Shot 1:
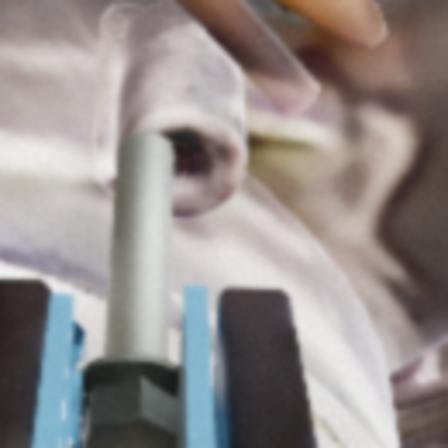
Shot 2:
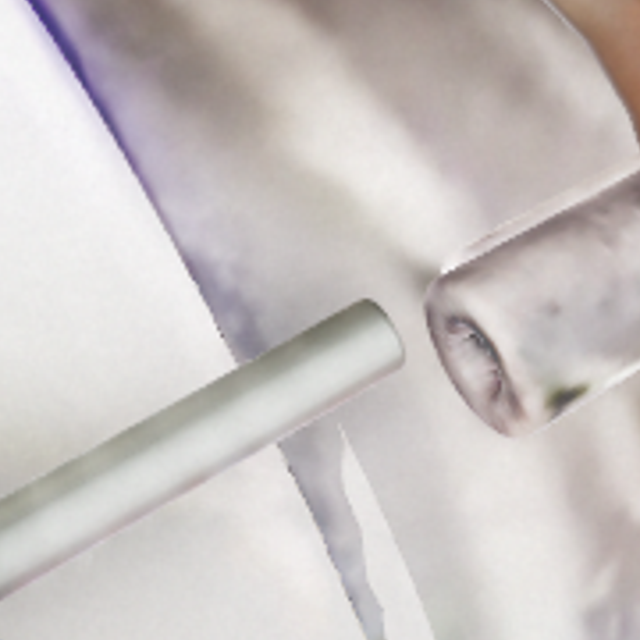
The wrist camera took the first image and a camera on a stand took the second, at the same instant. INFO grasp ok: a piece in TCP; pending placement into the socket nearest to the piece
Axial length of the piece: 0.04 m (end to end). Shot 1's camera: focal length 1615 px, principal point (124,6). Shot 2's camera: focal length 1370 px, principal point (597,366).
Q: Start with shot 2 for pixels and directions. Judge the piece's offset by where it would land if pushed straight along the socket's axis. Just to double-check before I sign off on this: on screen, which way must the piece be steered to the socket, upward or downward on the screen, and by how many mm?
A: Downward, 5.3 mm
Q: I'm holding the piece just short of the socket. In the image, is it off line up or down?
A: up
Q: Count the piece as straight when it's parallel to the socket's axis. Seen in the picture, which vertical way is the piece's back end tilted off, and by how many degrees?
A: Down, 2°
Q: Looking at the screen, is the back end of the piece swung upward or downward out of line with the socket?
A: downward
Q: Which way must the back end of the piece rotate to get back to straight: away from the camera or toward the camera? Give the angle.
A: Toward the camera, 6°
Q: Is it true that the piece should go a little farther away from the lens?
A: Yes
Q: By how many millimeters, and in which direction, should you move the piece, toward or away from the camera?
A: 5.9 mm away from the camera
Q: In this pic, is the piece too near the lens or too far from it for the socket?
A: Too near
